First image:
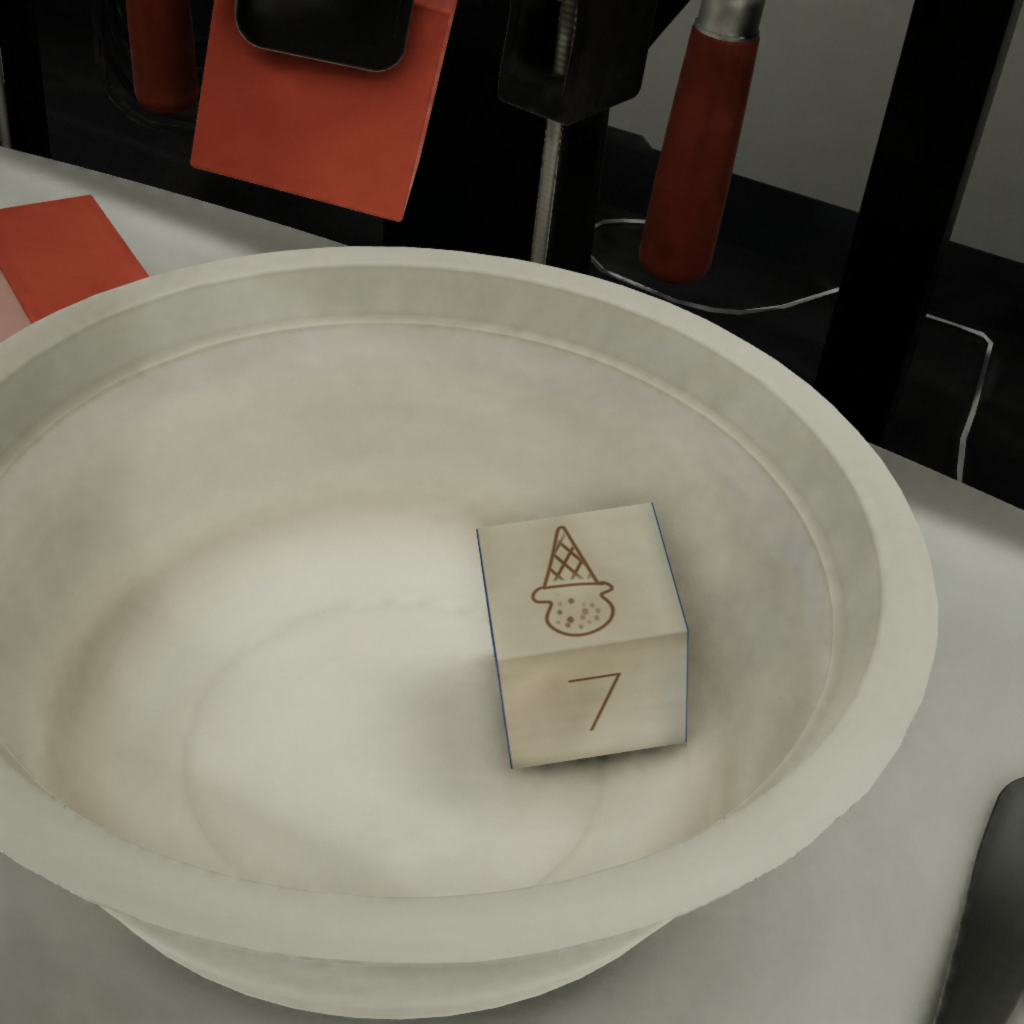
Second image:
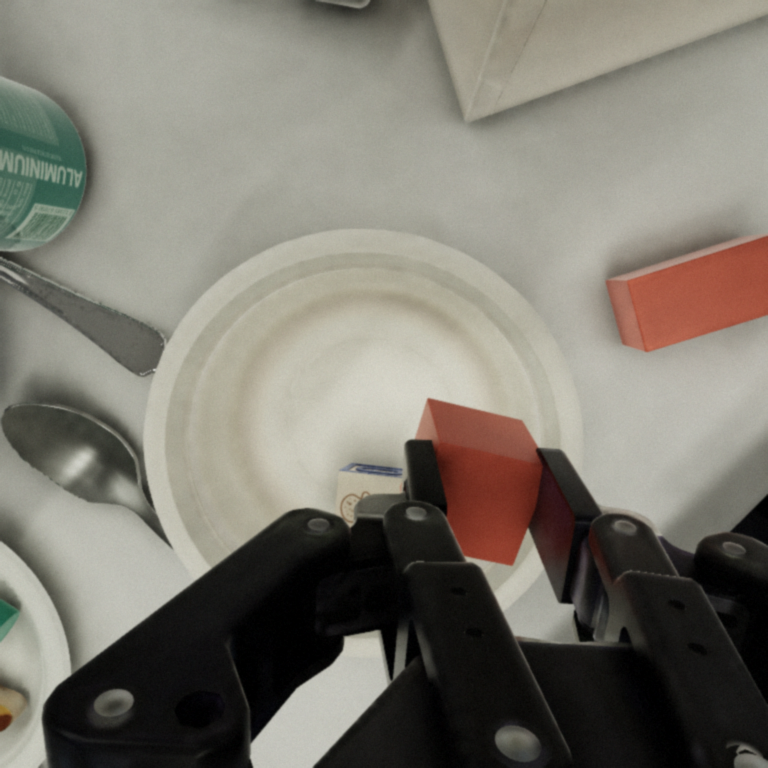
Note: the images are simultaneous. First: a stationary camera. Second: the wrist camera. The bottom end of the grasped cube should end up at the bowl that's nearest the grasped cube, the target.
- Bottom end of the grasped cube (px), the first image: (311, 164)
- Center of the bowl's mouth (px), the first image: (408, 497)
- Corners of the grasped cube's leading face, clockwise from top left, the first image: (230, 110), (419, 162), (402, 224), (188, 167)
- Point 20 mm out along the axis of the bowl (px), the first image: (413, 385)
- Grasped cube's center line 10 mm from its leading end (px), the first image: (325, 98)
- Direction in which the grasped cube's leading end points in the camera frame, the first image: [-0.26, 0.82, 0.50]
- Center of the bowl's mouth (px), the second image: (360, 454)
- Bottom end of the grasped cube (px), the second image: (460, 454)
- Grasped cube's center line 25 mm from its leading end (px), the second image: (475, 498)
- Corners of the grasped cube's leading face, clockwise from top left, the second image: (427, 397), (523, 419), (490, 507), (398, 488)
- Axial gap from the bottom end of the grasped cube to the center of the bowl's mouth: 0.0381 m
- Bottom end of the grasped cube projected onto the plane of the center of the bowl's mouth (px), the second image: (452, 425)
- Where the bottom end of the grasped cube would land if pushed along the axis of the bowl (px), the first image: (313, 381)
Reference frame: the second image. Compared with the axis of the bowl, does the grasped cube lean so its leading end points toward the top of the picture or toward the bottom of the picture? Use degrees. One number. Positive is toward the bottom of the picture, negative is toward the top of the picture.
-12
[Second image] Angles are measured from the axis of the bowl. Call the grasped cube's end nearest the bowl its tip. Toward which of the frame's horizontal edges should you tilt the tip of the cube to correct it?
Toward the bottom edge
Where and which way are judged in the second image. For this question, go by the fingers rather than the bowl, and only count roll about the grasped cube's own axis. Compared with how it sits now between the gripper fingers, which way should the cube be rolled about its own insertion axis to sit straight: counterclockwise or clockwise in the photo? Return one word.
counterclockwise
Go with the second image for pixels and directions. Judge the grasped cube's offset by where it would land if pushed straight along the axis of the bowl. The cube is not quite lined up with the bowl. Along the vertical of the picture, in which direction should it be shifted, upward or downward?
Downward
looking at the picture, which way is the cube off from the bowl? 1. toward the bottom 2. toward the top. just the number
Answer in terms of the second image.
2
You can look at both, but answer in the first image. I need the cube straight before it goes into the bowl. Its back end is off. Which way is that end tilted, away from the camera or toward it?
Away from the camera.
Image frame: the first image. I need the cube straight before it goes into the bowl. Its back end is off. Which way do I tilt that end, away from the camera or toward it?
Toward the camera.
